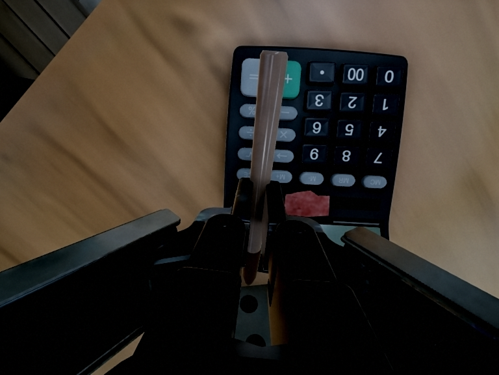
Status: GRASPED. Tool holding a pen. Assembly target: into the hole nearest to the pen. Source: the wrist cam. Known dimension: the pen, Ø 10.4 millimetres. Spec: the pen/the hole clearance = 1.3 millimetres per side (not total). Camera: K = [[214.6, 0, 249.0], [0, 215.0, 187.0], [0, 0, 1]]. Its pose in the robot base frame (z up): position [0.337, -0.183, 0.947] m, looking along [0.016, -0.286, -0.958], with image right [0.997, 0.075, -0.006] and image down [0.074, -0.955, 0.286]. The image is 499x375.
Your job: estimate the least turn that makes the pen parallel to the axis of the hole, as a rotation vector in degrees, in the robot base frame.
[0, 0, 0]
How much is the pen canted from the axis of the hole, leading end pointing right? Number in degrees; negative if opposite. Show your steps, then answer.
Leading end at x=248, y=284
50 mm back along its center line: x=255, y=225
If it were straight, that would be at x=255, y=225
The difference has a component of 0.3 px left
At about 1.9 px/mm, that's 0.3 / 1.9 = 0.2 mm
Its tail end leans asin(0.2 / 50) = 0° that way
Answer: 0
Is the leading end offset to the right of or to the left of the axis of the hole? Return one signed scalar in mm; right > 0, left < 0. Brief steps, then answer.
Leading end at x=248, y=284, hole at x=248, y=303
Gap along the axis ≈ 21.7 mm
Pushed straight in, it lands at x=246, y=303
Its miss has a component of 2.6 px left
Scale that way ≈ 1.43 px/mm
Offset = 2.6 / 1.43 = 1.8 mm
Answer: -1.8
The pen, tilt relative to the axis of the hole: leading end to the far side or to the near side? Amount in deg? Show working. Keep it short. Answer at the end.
If it were straight, the pen would be seen about 35° from end-on
It's seen about 35° from end-on
Its tail end leans 35 - 35 = 0°
Answer: 0°
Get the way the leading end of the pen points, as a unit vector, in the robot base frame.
[0.00, -0.97, -0.25]
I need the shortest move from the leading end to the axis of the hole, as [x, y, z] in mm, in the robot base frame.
[1.8, -0.1, 0.2]
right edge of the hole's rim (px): x=258, y=305
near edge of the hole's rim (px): x=247, y=313
